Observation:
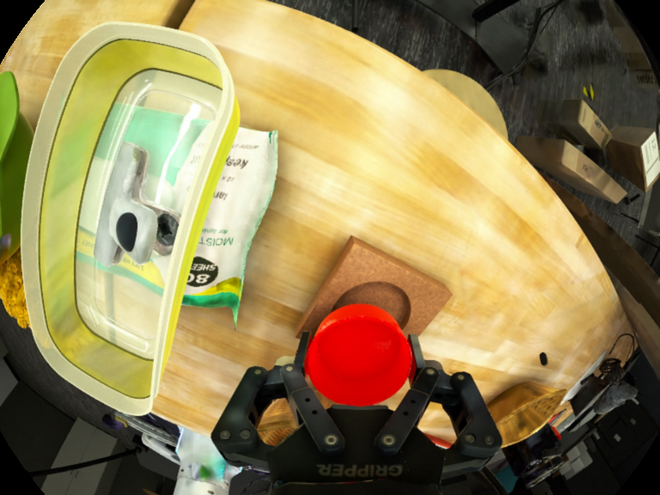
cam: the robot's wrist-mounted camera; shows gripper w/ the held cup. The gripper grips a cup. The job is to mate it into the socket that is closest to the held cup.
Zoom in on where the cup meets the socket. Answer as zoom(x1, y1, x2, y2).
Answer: zoom(260, 220, 440, 400)
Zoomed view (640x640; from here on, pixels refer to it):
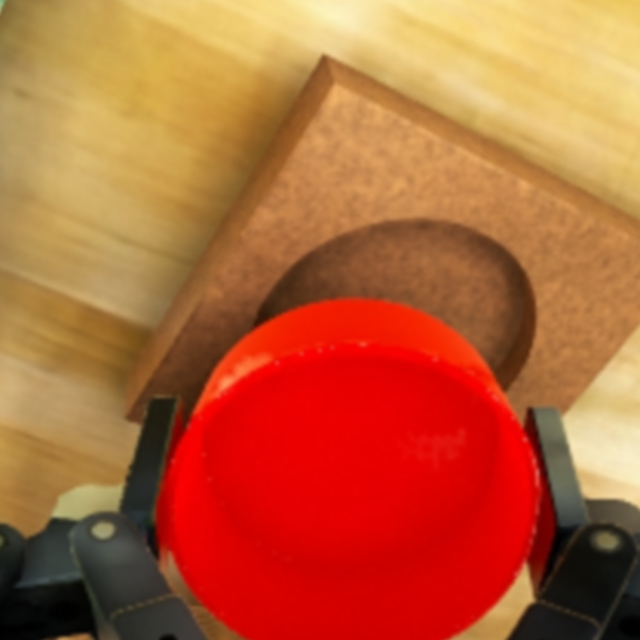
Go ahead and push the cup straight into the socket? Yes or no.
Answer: No. Tilt the cup's tail end 3° right and 20° away from the camera, pivoting on its leading end. Shift the cup 16.1 mm right. Then push it straight in.
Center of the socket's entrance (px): (396, 345)
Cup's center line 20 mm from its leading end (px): (352, 485)
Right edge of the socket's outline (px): (536, 306)
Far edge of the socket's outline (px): (418, 445)
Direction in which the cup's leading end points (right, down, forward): [0.09, -0.07, 0.99]
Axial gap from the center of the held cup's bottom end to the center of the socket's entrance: 29.7 mm
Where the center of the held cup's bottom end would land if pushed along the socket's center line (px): (334, 363)
